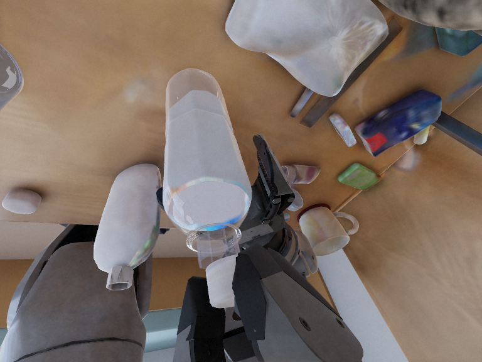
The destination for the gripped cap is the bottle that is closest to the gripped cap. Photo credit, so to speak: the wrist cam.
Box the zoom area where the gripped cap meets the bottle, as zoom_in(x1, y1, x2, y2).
zoom_in(180, 200, 310, 330)
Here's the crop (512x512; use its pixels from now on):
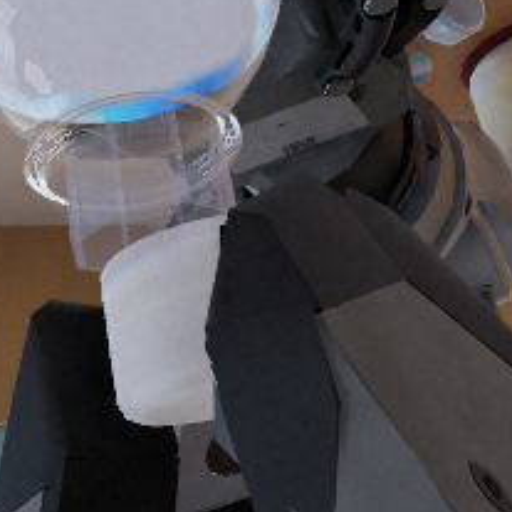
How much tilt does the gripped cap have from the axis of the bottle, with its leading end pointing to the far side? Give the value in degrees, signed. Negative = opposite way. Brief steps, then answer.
Leading end at (209, 255)
10 mm back along its center line: (224, 332)
If it were straight, that would be at (224, 331)
The difference has a component of 1.6 px to the far side
At about 2.47 px/mm, that's 1.6 / 2.47 = 0.6 mm
Its rear end leans asin(0.6 / 10) = 3° that way, so its leading end points to the near side
=> -3
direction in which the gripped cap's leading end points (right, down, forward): [-0.21, -0.76, 0.61]
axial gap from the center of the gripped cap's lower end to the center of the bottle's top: 3.8 mm
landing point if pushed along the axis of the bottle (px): (204, 229)
